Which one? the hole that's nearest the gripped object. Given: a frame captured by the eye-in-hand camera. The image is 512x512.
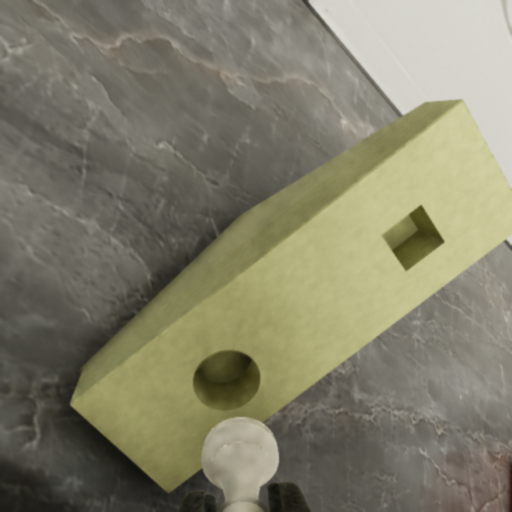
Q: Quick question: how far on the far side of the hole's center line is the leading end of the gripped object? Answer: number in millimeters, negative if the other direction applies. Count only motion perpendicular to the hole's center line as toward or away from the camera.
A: -2.0
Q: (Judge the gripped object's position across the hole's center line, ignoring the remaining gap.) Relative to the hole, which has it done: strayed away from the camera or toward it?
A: toward
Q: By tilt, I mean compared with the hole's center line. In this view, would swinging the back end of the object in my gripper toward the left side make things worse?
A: Yes
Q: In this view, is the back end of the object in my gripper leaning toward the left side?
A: Yes
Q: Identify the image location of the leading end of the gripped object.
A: [239, 446]
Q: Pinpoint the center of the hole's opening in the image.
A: [227, 380]
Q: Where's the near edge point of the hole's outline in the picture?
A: [221, 350]
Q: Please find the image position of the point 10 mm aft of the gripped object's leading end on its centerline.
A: [240, 476]
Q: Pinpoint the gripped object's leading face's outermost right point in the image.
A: [276, 441]
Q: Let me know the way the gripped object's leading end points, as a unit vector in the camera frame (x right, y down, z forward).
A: [-0.06, -0.28, 0.96]
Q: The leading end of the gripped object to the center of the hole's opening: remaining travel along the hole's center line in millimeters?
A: 34.0 mm
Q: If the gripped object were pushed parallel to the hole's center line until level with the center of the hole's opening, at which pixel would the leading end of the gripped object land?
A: [226, 375]
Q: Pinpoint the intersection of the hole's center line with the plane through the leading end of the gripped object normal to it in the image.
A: [240, 453]
